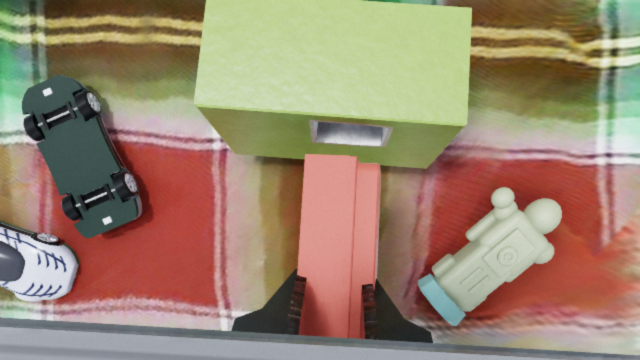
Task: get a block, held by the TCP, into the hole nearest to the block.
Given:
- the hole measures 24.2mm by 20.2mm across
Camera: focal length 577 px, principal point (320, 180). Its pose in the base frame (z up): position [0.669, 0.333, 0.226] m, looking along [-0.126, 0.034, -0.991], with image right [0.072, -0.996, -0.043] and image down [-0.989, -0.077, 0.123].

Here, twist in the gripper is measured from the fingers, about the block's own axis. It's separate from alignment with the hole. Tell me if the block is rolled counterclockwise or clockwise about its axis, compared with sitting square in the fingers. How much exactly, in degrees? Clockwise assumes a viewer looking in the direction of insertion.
Counterclockwise, 6°
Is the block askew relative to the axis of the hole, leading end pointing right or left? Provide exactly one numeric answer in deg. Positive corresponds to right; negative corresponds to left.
-1
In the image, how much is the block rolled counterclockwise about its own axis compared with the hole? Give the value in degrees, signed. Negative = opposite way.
+6
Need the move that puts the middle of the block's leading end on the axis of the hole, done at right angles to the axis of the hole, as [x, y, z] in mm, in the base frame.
[-2.8, -0.6, -9.6]
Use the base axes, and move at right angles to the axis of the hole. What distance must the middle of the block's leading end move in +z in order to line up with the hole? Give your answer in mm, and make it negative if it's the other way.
-9.6
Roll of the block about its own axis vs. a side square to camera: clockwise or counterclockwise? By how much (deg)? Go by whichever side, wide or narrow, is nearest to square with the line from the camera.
Counterclockwise, 5°
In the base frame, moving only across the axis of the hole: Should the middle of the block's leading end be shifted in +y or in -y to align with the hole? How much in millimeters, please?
-y, 0.6 mm
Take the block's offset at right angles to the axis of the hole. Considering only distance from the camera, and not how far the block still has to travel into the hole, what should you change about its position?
Move it farther from the camera
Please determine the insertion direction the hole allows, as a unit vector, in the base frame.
[0.96, 0.00, -0.28]
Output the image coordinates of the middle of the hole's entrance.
(349, 134)
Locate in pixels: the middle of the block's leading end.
(345, 164)
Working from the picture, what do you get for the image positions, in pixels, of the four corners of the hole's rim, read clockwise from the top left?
(313, 121), (389, 127), (381, 146), (316, 141)
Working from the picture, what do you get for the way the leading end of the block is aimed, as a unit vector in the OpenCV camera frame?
[0.06, -0.98, 0.17]
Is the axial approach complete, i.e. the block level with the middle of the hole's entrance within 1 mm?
No
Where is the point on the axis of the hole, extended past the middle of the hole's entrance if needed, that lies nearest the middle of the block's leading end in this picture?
(347, 171)
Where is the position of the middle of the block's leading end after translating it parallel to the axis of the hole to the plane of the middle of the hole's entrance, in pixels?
(348, 126)
